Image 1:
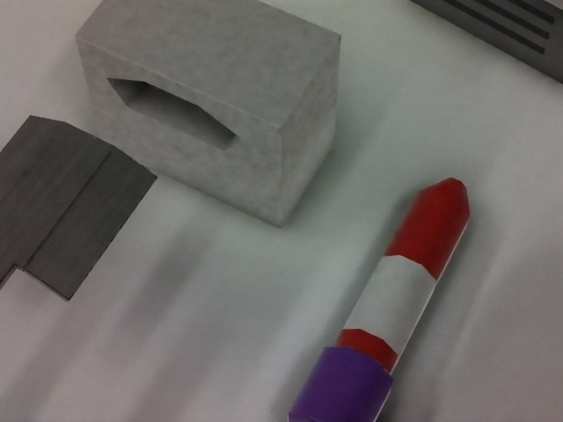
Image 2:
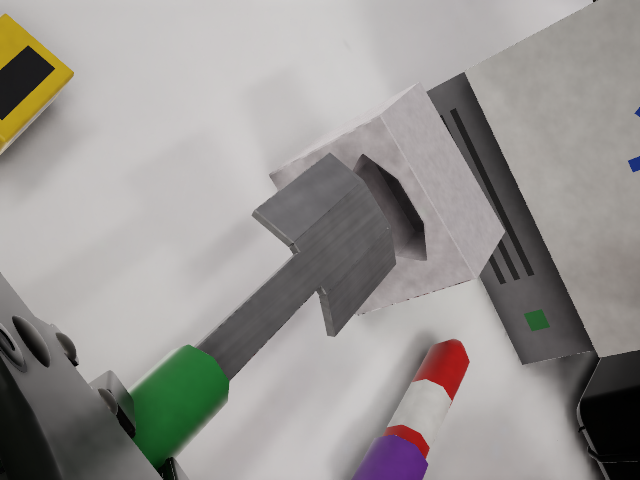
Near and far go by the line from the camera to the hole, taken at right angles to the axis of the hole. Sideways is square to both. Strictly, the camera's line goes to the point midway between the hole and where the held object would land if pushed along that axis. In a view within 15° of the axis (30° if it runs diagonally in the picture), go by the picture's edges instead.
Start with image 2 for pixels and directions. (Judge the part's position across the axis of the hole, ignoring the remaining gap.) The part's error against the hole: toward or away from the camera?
Toward
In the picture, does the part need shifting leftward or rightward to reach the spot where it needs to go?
It needs shifting rightward.
